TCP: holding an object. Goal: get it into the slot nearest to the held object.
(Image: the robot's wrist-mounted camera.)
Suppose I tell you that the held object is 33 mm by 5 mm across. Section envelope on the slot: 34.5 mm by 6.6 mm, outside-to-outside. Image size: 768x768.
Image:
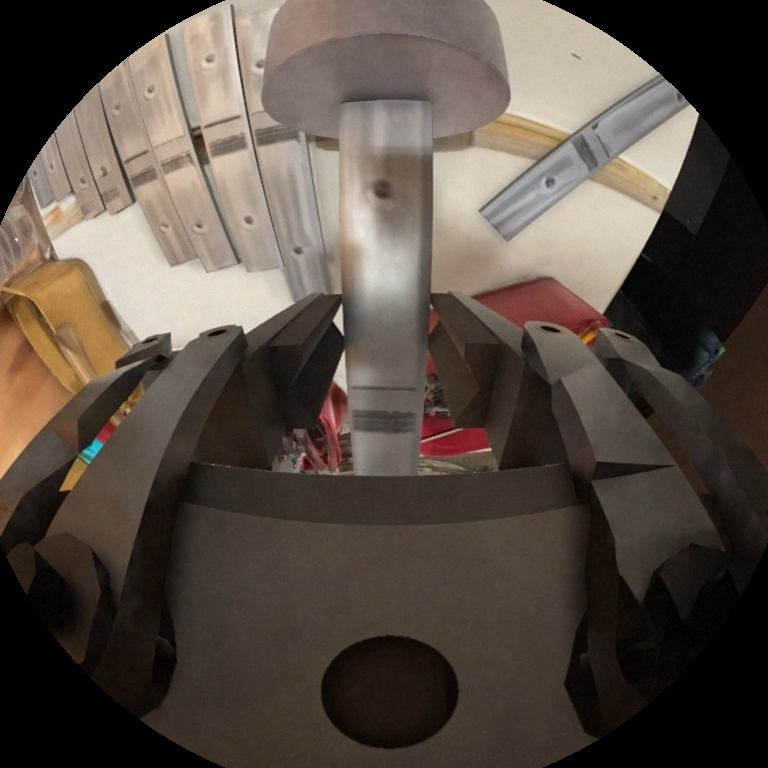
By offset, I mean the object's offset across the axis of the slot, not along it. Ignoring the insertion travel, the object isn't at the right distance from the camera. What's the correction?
Move it farther from the camera.
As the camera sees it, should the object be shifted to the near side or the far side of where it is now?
the far side
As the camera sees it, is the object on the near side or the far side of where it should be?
the near side
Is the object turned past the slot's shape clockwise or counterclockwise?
counterclockwise
